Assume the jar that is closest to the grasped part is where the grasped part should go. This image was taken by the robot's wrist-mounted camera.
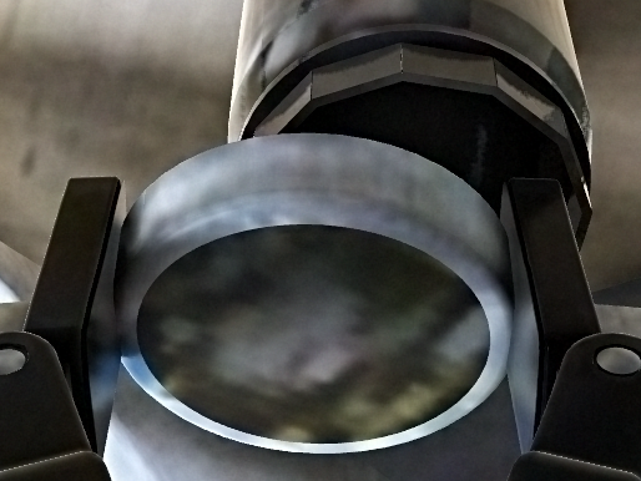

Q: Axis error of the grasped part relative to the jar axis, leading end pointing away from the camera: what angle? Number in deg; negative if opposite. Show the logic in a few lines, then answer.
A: If it were straight, the grasped part would be seen about 38° from end-on
It's seen about 50° from end-on
Its tail end leans 50 - 38 = 12° away from the camera, so its leading end points toward the camera
=> -12
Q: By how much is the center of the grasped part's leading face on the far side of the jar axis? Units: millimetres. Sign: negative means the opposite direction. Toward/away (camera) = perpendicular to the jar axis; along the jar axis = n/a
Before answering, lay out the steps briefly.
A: Leading end at (314,271), jar at (413,224)
Gap along the axis ≈ 6.4 mm
Pushed straight on, it lands at (315,243)
Its miss has a component of 19.3 px away from the camera
Scale that way ≈ 5.81 px/mm
Offset = 19.3 / 5.81 = 3.3 mm
=> 3.3
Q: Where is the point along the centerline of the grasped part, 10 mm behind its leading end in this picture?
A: (312,330)
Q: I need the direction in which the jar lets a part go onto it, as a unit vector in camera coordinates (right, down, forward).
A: [0.03, -0.52, 0.85]
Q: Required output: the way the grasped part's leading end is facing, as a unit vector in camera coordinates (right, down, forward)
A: [0.04, -0.69, 0.72]
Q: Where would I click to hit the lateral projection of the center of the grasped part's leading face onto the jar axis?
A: (415,252)
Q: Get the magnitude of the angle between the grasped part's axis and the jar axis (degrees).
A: 12
